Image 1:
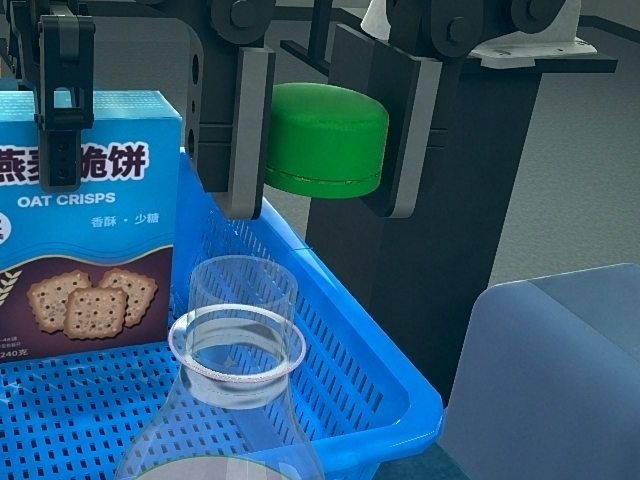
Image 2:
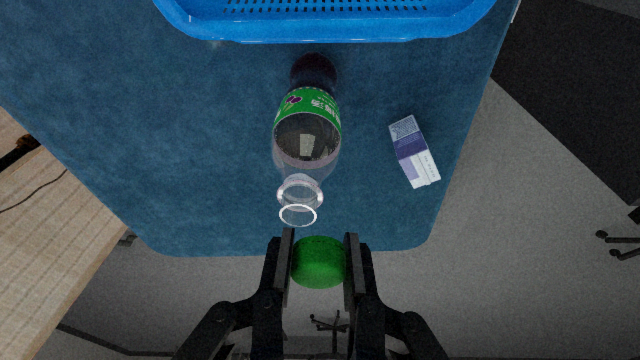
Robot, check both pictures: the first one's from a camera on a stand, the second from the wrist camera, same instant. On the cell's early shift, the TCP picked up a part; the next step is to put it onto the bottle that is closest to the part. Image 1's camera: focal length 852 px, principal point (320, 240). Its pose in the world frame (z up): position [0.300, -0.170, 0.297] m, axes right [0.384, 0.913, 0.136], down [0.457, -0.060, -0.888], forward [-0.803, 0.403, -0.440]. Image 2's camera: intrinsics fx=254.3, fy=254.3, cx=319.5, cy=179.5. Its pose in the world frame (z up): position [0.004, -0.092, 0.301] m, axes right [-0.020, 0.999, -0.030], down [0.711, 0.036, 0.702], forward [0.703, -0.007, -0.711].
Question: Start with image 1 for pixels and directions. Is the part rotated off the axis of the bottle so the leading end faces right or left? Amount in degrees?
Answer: 0.0 deg

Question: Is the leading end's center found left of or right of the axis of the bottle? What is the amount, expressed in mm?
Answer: Right, 12.5 mm

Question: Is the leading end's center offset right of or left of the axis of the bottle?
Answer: Right
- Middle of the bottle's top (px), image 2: (297, 216)
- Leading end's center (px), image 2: (318, 250)
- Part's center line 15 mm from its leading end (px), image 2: (318, 275)

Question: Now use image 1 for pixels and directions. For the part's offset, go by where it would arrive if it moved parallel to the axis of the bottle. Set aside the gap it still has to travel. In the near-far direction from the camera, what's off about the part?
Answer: It's too far from the camera.

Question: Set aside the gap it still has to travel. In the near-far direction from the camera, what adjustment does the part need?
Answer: Move it nearer the camera.

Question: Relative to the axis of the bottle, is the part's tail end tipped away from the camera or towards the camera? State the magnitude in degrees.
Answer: Away, 1.0 deg
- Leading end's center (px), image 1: (313, 172)
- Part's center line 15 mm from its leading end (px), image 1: (322, 109)
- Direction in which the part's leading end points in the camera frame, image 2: [0.02, -0.69, 0.72]
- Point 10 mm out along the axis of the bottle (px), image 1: (248, 242)
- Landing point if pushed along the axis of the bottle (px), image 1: (299, 270)
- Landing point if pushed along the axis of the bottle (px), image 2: (320, 214)
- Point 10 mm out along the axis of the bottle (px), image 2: (296, 228)
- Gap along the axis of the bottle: 25.8 mm
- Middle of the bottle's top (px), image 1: (244, 280)
